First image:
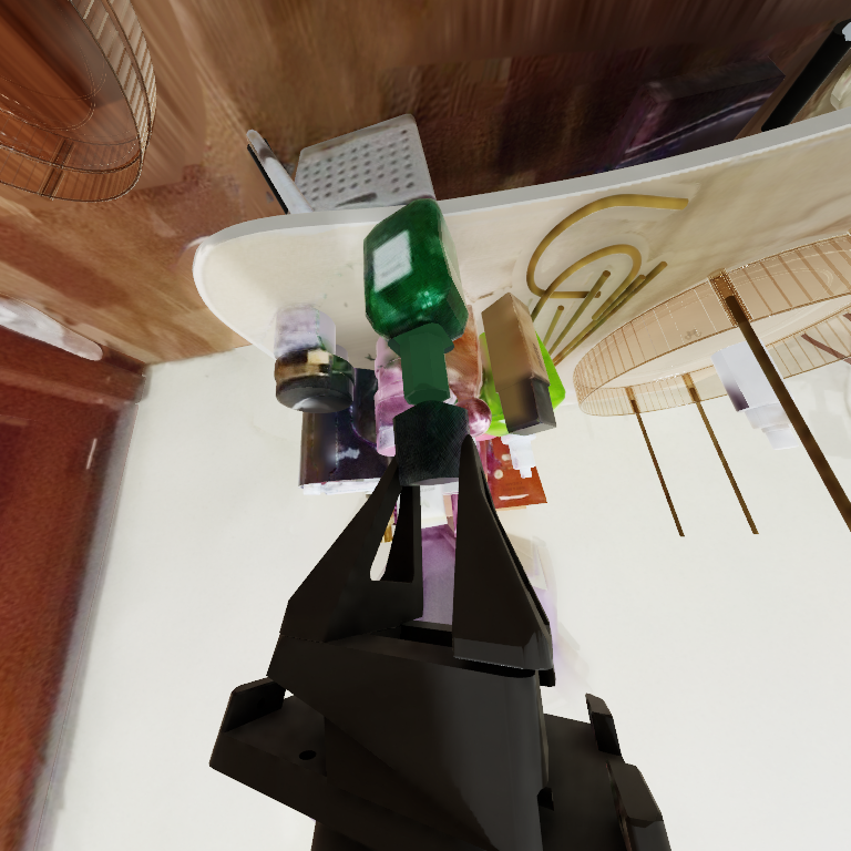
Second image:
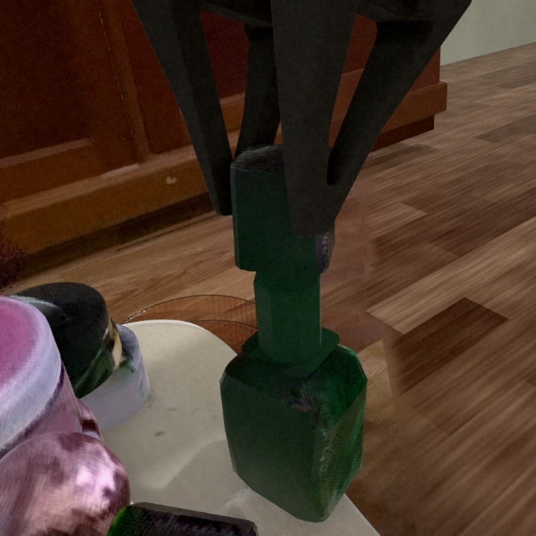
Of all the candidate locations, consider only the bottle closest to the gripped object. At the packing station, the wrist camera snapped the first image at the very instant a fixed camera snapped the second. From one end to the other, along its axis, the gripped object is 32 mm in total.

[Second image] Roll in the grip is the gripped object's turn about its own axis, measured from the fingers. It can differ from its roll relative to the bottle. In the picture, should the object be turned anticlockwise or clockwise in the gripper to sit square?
clockwise
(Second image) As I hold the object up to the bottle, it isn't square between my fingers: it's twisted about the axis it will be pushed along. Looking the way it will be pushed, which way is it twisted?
Counterclockwise
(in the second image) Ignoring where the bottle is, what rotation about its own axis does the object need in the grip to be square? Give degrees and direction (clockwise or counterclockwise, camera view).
27° clockwise
